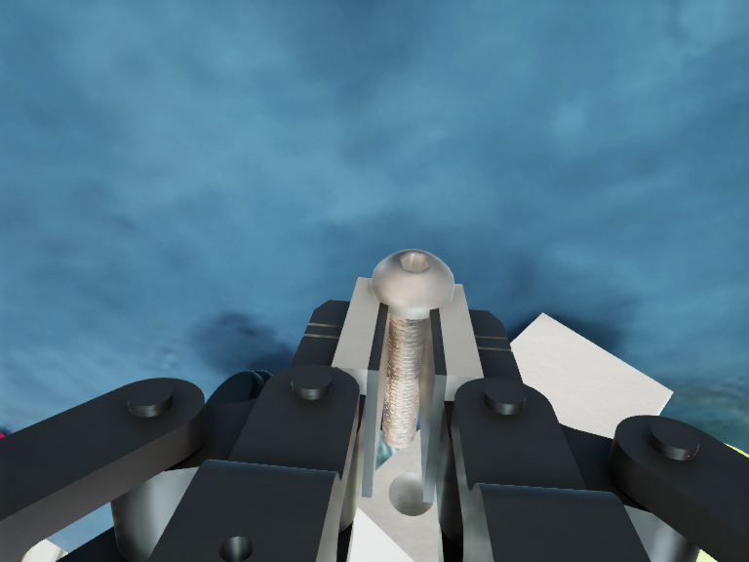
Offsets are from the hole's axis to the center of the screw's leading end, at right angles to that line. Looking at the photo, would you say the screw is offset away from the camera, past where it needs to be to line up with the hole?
Yes
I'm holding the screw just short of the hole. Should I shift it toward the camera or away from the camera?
I should shift it toward the camera.
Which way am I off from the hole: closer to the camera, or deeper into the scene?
Deeper into the scene.
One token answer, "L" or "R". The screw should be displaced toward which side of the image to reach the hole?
R
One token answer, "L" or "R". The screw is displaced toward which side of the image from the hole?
L
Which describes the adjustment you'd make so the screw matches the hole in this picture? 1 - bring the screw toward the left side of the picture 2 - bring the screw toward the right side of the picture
2
